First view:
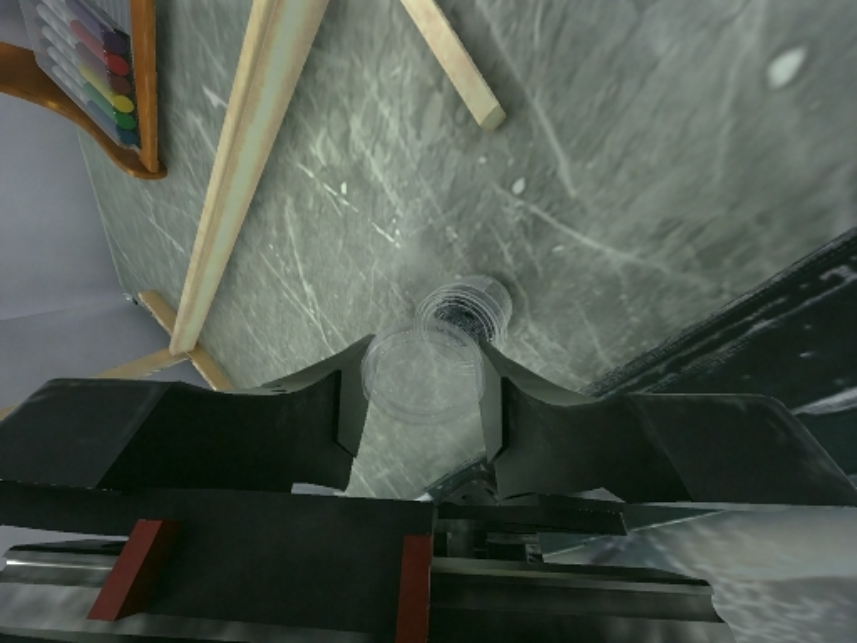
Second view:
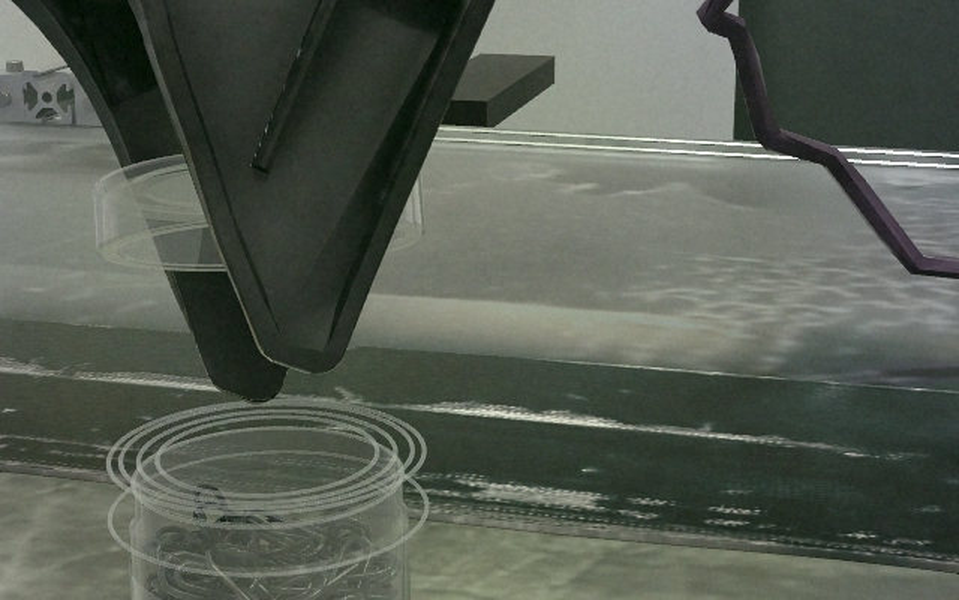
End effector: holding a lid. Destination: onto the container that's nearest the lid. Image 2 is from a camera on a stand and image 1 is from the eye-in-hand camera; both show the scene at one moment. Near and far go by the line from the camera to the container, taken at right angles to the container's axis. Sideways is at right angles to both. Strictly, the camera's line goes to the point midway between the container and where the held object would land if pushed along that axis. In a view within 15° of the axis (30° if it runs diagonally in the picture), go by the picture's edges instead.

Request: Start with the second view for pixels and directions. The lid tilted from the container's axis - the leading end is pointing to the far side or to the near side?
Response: near side
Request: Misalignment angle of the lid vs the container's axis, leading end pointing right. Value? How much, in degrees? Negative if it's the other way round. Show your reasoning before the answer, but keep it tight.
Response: Leading end at [262, 246]
10 mm back along its center line: [259, 191]
If it were straight, that would be at [261, 191]
The difference has a component of 1.7 px left
At about 5.62 px/mm, that's 1.7 / 5.62 = 0.3 mm
Its rear end leans asin(0.3 / 10) = 2° that way, so its leading end points right
=> 2
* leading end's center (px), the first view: [423, 368]
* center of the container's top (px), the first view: [454, 335]
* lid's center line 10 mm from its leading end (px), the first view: [422, 381]
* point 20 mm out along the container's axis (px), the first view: [442, 350]
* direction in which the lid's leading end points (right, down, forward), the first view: [0.05, -0.47, 0.88]
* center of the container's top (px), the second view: [267, 450]
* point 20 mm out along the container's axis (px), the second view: [264, 347]
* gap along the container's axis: 39.6 mm
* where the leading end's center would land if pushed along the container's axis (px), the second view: [269, 453]
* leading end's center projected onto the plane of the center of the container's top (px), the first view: [451, 334]
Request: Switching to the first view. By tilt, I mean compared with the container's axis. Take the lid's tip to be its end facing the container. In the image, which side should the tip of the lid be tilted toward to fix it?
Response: Right
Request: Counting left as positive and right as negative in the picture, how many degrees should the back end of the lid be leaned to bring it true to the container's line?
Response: 21°
